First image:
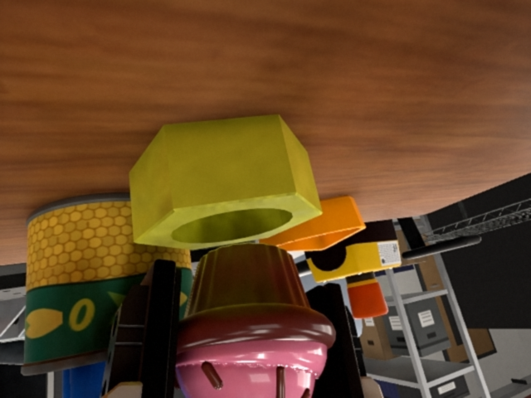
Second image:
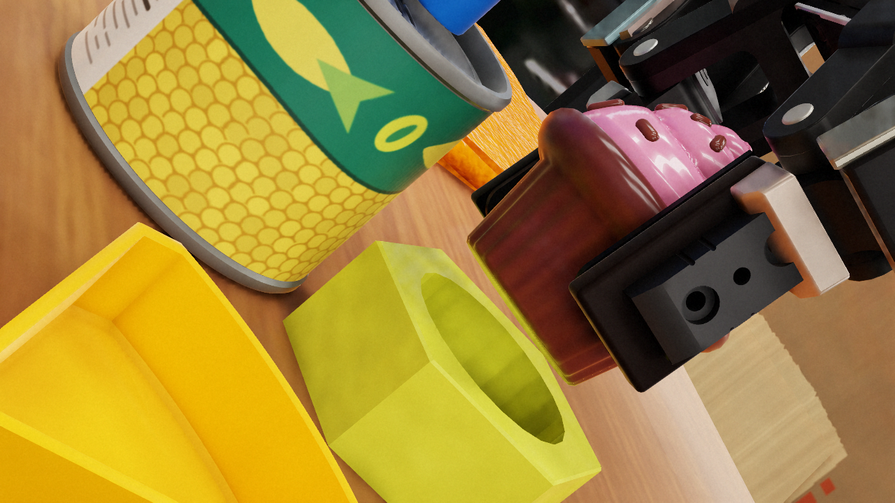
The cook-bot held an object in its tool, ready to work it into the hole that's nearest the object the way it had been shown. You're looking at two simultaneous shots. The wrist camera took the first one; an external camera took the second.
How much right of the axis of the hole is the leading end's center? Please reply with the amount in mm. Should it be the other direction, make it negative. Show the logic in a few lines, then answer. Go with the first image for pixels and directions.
Leading end at (246, 262), hole at (233, 228)
Gap along the axis ≈ 10.9 mm
Pushed straight in, it lands at (241, 232)
Its miss has a component of 6.8 px right
Scale that way ≈ 2.91 px/mm
Offset = 6.8 / 2.91 = 2.3 mm
Answer: +2.3
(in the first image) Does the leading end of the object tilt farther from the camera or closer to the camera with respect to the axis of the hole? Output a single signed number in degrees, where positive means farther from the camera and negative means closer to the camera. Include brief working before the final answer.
If it were straight, the object would be seen about 83° from end-on
It's seen about 67° from end-on
Its back end leans 83 - 67 = 16° closer to the camera, so its leading end points farther from the camera
Answer: +16
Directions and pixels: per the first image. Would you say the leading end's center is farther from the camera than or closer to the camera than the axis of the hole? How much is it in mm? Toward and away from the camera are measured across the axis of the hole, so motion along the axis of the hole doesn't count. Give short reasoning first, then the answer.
The first image: leading end at (246, 262), hole at (233, 228)
The second image: leading end at (517, 313), hole at (493, 356)
Let g be the gap along the axis, d the offset away from the first image's camera, and s the offset to the right in the first image
s ≈ 2.3 mm
In the first image it looks 12.7 mm out along the axis: 0.97 g + 0.23 d = 12.7
In the second image it looks -3.4 mm across the axis (down is positive): -0.59 d + 0.81 s = -3.4
Solving: g = 11.0 mm, d = 8.9 mm
Answer: farther, 8.9 mm
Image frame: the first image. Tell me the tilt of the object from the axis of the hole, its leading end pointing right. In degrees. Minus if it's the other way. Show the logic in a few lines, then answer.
Leading end at (246, 262)
30 mm back along its center line: (250, 357)
If it were straight, that would be at (261, 355)
The difference has a component of 11.4 px left
At about 3.25 px/mm, that's 11.4 / 3.25 = 3.5 mm
Its back end leans asin(3.5 / 30) = 7° that way, so its leading end points right
Answer: +7
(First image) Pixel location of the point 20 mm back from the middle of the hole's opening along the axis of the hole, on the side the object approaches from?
(243, 289)
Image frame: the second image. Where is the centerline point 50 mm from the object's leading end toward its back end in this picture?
(741, 153)
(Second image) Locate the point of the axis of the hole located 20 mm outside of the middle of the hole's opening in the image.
(575, 290)
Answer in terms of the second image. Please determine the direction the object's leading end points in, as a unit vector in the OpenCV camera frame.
[-0.82, 0.58, -0.03]
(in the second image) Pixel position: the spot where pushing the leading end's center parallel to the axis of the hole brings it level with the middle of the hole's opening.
(472, 350)
